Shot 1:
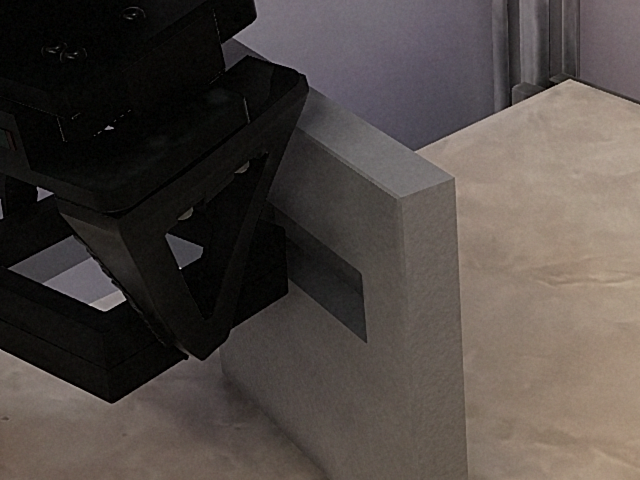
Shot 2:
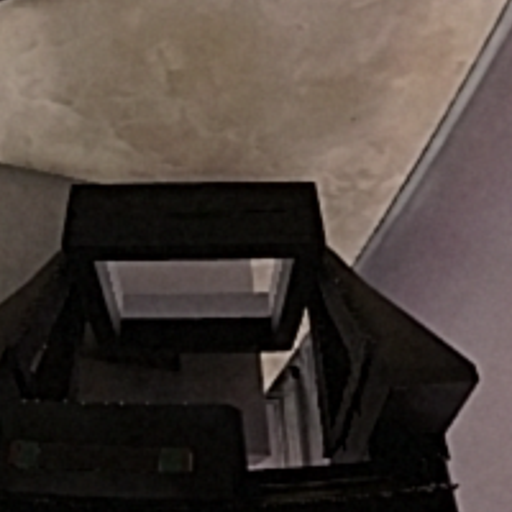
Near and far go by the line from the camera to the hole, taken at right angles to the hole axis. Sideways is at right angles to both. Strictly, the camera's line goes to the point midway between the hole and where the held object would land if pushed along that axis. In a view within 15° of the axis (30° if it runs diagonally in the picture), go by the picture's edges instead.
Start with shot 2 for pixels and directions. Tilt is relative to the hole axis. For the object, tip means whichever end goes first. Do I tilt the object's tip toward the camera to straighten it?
Yes.
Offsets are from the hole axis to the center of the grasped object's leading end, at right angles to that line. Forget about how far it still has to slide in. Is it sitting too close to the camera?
No
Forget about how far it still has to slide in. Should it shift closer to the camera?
Yes
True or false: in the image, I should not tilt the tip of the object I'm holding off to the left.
False
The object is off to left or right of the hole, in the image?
Right
